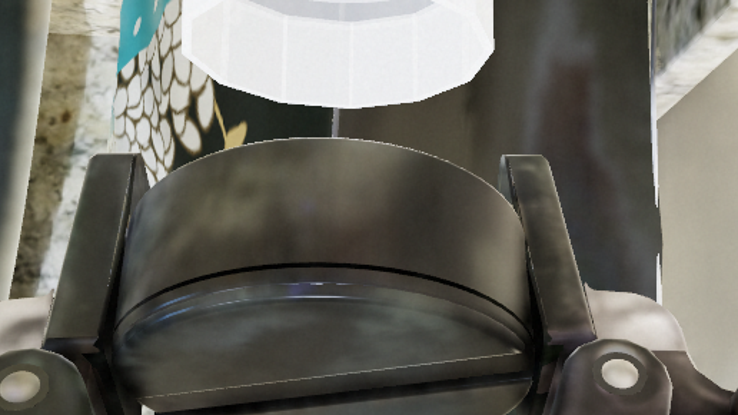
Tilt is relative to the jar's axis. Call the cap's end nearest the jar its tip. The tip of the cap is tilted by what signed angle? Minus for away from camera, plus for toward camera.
-17°
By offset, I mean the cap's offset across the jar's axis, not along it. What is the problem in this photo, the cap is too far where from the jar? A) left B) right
A
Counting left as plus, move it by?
-1 mm
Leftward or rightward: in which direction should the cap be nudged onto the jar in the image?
Rightward
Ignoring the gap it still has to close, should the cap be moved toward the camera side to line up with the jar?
No
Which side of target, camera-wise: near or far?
Near.
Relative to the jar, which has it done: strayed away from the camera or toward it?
toward
